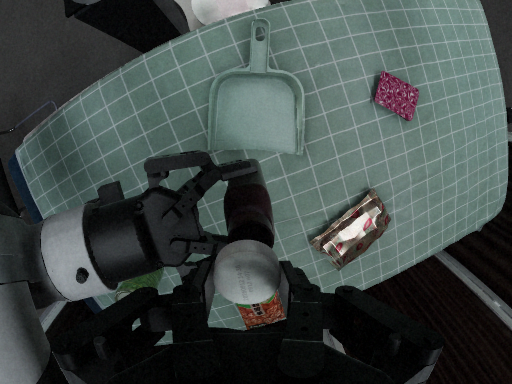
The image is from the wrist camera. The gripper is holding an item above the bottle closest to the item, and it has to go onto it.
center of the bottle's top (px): (250, 241)
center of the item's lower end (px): (247, 266)
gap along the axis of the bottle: 26.6 mm
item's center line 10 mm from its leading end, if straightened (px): (247, 276)
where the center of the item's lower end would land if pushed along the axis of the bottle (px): (246, 245)
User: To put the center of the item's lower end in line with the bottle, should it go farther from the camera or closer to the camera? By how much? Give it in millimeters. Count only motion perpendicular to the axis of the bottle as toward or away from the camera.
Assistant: 3.2 mm closer
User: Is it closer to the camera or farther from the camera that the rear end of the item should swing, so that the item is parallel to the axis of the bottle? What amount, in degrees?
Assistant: 1° closer
